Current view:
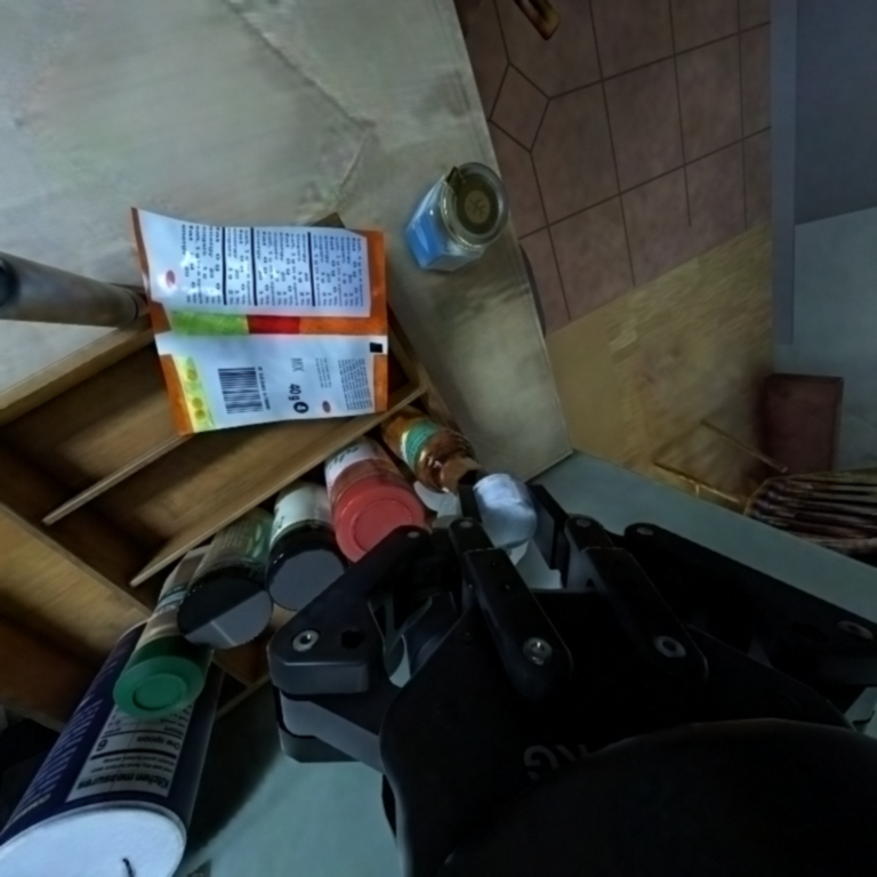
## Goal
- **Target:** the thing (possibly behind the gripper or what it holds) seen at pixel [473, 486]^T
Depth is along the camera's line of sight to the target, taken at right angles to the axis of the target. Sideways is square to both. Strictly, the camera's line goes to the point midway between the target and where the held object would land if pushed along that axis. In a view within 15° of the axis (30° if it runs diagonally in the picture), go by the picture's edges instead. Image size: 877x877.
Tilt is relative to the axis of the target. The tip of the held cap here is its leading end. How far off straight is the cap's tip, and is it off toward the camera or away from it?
9°, away from the camera

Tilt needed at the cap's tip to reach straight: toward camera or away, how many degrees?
Toward, 9°

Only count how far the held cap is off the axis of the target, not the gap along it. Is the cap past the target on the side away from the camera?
No

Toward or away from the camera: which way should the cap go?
Away from the camera

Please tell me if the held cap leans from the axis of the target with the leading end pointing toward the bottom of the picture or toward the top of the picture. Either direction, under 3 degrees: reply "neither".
up

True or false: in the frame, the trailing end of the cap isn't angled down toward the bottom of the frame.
False

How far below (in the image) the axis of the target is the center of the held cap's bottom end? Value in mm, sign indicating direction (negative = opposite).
-3

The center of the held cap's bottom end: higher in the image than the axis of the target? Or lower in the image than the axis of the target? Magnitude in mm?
3 mm higher

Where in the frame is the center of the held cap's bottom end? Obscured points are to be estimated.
[498, 499]

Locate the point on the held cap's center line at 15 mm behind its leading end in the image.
[504, 518]

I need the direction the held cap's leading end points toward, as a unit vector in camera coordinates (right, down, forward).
[-0.02, -0.40, 0.92]

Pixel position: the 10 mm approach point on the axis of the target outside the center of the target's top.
[481, 493]

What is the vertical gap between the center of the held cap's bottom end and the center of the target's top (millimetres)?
30

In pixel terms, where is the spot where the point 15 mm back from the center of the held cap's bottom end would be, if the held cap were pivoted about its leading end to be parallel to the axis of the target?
[515, 513]

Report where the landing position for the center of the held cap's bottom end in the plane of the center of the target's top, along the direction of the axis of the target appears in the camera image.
[471, 478]
